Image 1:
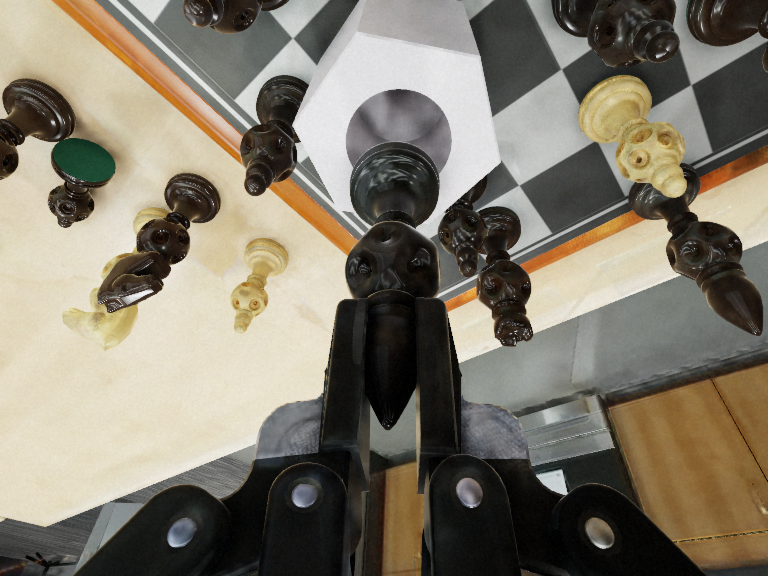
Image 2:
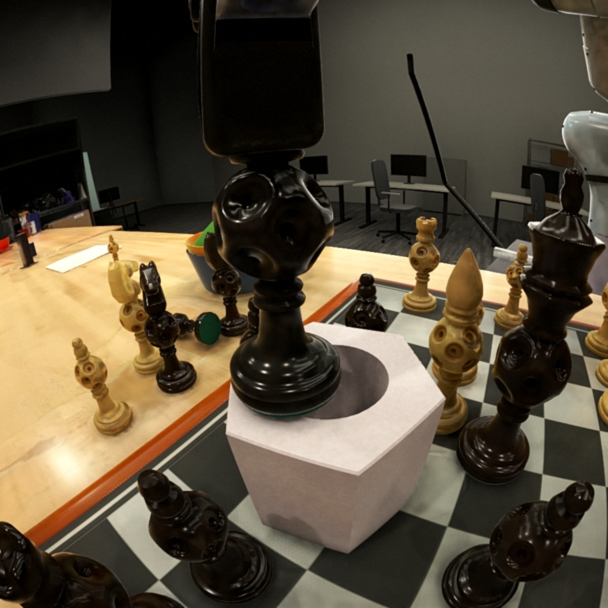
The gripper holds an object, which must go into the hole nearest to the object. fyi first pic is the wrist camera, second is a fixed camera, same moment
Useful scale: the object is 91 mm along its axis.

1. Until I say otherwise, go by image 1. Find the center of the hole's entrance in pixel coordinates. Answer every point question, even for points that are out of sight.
(398, 145)
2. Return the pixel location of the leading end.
(395, 182)
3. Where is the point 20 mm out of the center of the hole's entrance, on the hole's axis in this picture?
(397, 177)
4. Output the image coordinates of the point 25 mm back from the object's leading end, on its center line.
(394, 226)
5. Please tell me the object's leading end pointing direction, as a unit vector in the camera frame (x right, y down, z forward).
[0.03, -0.71, 0.70]
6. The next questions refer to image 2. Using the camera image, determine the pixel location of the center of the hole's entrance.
(329, 377)
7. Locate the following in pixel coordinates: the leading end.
(287, 379)
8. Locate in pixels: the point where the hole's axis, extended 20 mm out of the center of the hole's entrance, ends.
(328, 319)
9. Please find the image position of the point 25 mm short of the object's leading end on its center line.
(279, 302)
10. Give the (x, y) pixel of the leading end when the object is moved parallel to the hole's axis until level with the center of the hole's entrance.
(288, 385)
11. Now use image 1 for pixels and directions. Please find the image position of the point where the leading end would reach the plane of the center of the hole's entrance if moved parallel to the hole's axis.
(395, 178)
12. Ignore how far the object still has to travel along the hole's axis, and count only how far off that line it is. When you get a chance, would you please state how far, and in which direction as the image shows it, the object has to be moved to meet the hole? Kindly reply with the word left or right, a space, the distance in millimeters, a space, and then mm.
right 1 mm
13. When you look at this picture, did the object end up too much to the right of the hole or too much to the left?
left
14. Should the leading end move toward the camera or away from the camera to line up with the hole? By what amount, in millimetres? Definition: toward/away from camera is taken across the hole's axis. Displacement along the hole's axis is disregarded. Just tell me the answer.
13 mm toward
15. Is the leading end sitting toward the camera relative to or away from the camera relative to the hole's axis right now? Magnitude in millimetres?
13 mm away
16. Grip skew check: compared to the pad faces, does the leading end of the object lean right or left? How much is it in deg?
0.8° right
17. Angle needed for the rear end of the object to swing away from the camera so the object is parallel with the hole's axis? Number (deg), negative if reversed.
0.9
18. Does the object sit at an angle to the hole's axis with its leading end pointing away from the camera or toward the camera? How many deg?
0.9° away
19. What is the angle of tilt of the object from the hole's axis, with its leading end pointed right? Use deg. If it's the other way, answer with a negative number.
-0.8
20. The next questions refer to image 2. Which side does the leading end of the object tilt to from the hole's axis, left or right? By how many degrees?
1.0° left
